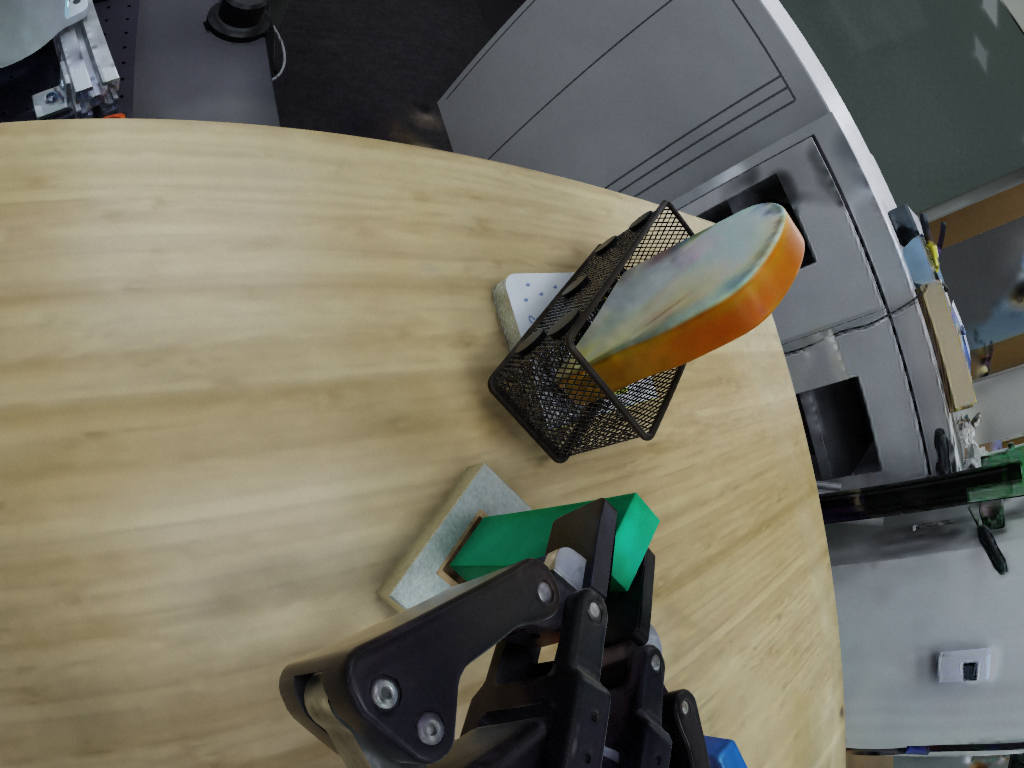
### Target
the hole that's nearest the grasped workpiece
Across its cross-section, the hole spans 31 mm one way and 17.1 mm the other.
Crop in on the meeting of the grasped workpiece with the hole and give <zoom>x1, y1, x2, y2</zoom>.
<zoom>330, 360, 650, 680</zoom>
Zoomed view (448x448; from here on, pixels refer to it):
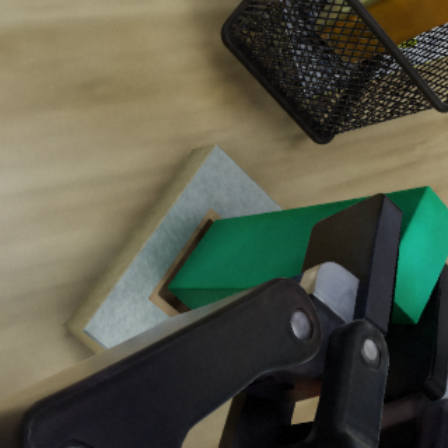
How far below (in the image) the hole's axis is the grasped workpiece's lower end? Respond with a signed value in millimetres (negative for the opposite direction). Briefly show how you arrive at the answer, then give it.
Leading end at (207, 267), hole at (202, 271)
Gap along the axis ≈ 0.9 mm
Pushed straight in, it lands at (205, 267)
Its miss has a component of 4.0 px up in the image
Scale that way ≈ 3.12 px/mm
Offset = 4.0 / 3.12 = 1.3 mm
=> -1.3
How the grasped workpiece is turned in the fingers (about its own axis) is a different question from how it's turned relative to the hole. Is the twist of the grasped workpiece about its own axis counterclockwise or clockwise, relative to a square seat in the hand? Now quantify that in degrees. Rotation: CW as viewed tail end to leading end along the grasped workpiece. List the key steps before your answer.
Across its leading end, its midline runs from (182, 302) to (230, 233)
Square in the fingers, that would run from (183, 303) to (229, 233)
So it's rolled about 1° clockwise
=> clockwise, 1 deg
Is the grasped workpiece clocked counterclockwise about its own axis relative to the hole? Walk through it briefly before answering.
Across its leading end, its midline runs from (182, 302) to (230, 233)
Matched to the hole, that would run from (183, 303) to (229, 233)
So it's rolled about 2° clockwise
=> no
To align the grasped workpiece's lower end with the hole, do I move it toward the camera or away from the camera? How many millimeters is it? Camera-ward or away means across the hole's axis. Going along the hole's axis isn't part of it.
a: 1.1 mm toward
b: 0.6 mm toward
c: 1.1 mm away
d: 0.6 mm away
a
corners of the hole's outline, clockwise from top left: (209, 217), (244, 250), (195, 326), (156, 294)
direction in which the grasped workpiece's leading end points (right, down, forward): [-0.59, 0.28, 0.76]
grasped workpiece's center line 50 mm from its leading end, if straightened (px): (308, 265)
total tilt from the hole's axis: 1 deg
